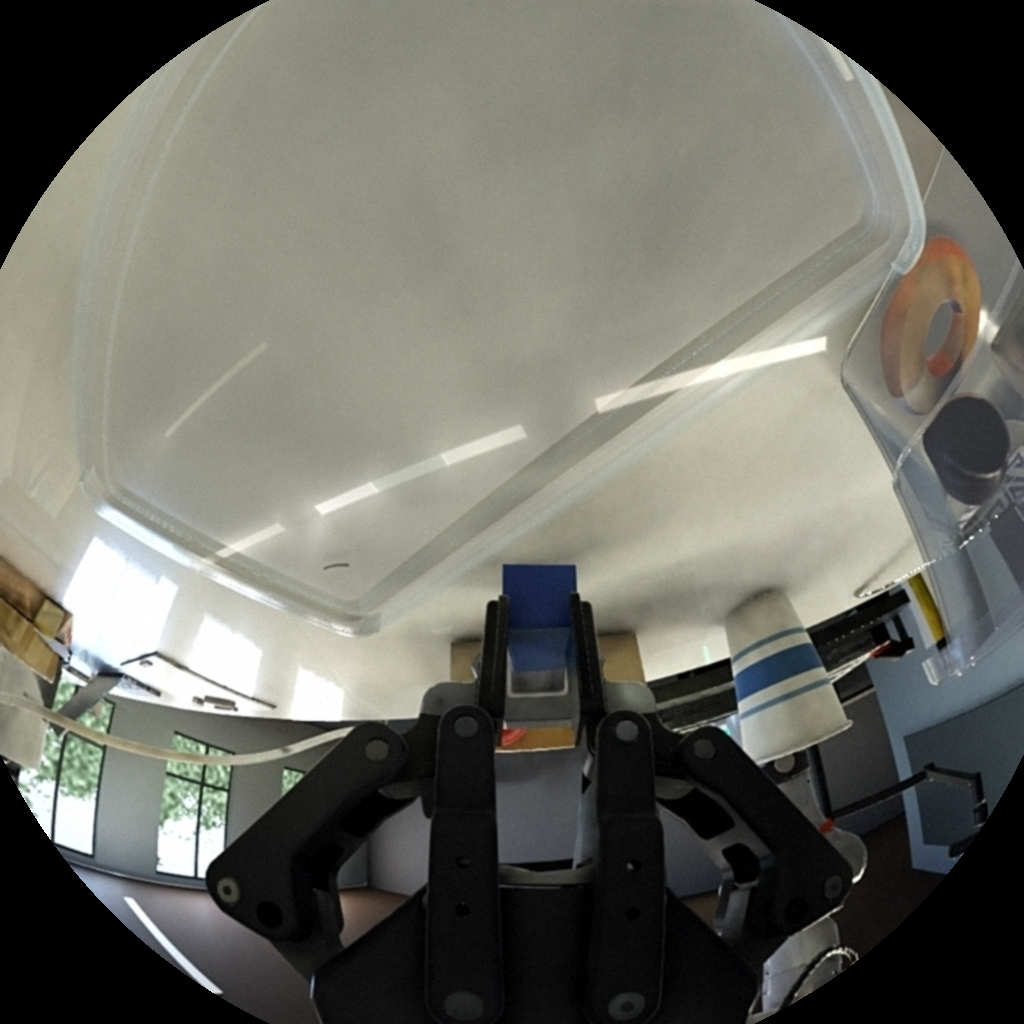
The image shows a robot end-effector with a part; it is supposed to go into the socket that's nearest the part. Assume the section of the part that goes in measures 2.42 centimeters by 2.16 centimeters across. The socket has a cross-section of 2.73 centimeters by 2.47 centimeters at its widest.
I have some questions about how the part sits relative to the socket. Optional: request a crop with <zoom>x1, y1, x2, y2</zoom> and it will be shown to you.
<zoom>450, 580, 680, 810</zoom>
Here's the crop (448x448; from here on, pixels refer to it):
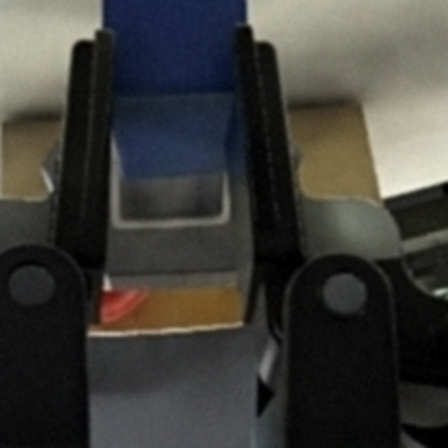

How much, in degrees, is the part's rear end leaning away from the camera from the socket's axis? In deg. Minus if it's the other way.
9

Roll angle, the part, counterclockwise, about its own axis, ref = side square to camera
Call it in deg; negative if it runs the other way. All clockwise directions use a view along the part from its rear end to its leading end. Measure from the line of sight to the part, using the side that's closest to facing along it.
5

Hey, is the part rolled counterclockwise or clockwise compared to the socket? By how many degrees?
1° counterclockwise

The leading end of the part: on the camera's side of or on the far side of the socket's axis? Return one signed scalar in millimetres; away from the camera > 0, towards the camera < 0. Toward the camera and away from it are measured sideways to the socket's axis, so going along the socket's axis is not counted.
-5.1

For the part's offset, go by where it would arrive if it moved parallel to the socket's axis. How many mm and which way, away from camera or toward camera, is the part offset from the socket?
5.1 mm toward the camera.

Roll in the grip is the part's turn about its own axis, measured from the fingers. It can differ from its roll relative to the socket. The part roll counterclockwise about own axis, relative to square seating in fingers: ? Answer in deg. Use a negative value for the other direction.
4
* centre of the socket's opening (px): [173, 162]
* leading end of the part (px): [175, 122]
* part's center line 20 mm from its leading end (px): [176, 57]
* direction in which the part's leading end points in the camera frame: [0.05, 0.78, 0.63]
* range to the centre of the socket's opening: 17.6 cm
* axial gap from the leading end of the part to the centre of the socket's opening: 36.1 mm
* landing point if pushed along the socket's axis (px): [171, 183]
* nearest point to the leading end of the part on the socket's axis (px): [177, 97]
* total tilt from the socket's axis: 9°
